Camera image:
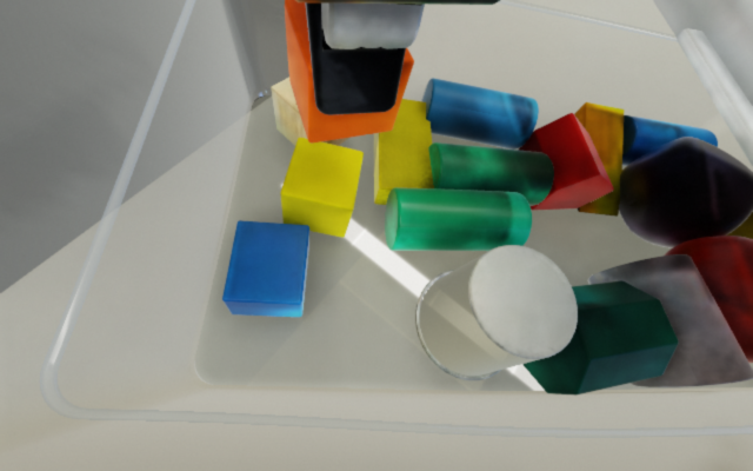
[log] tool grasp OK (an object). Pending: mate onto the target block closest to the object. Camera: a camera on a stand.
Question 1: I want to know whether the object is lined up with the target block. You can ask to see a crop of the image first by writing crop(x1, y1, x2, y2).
crop(240, 20, 460, 240)
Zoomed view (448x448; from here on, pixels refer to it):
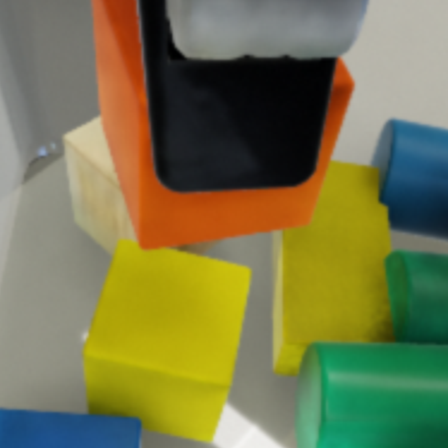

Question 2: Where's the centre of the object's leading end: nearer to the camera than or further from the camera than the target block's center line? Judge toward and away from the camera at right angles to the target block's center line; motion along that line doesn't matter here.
Further

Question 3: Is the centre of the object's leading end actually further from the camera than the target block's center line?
Yes

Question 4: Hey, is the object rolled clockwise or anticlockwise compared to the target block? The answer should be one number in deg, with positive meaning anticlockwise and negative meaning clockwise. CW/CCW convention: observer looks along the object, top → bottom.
+27.4

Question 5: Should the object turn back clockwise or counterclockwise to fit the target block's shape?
clockwise

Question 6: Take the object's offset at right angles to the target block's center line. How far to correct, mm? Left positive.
4 mm

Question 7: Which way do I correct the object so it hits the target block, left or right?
left

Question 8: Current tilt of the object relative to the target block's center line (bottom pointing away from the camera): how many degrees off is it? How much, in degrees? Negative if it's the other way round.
+0.3
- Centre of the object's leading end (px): (204, 176)
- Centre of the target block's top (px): (172, 306)
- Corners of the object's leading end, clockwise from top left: (97, 125), (259, 110), (312, 228), (140, 254)
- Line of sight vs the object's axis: 46.2 deg
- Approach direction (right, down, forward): [-0.18, 0.41, 0.89]
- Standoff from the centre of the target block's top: 2.8 cm
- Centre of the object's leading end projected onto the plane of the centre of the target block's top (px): (194, 277)
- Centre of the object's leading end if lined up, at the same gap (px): (177, 208)
